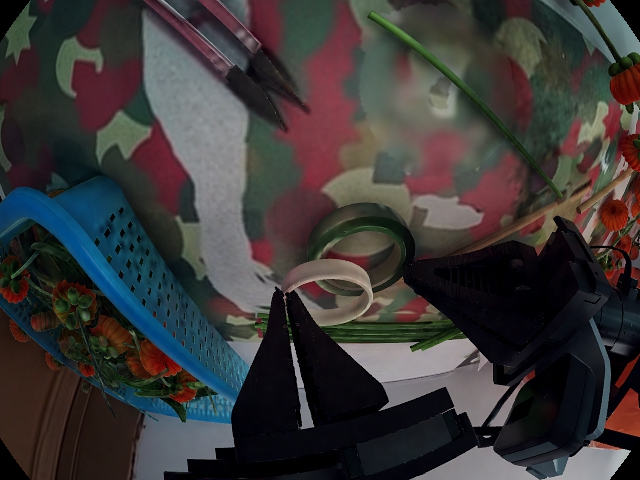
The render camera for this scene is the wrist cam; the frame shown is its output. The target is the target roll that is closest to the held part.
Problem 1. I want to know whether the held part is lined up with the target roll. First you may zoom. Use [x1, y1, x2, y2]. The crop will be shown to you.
[200, 130, 480, 410]
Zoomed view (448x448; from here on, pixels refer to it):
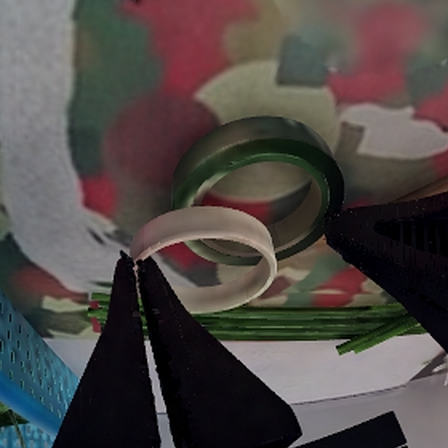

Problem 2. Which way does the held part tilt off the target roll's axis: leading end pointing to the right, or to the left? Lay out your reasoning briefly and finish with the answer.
Leading end at [201, 254]
10 mm back along its center line: [203, 278]
If it were straight, that would be at [203, 276]
The difference has a component of 0.9 px to the left
At about 3.01 px/mm, that's 0.9 / 3.01 = 0.3 mm
Its rear end leans asin(0.3 / 10) = 2° that way, so its leading end points to the right
Answer: right

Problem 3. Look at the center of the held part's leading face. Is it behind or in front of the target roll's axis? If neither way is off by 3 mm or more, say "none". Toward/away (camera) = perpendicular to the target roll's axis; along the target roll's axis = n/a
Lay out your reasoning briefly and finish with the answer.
Leading end at [201, 254], target roll at [261, 211]
Gap along the axis ≈ 9.0 mm
Pushed straight on, it lands at [199, 235]
Its miss has a component of 11.4 px away from the viewer
Scale that way ≈ 1.93 px/mm
Offset = 11.4 / 1.93 = 5.9 mm
Answer: behind

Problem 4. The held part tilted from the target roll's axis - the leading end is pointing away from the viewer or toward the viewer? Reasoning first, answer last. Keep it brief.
If it were straight, the held part would be seen about 50° from end-on
It's seen about 54° from end-on
Its rear end leans 54 - 50 = 4° away from the viewer, so its leading end points toward the viewer
Answer: toward

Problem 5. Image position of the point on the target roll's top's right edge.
[346, 194]

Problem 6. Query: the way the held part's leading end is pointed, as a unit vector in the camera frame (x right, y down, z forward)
[-0.05, -0.69, 0.73]
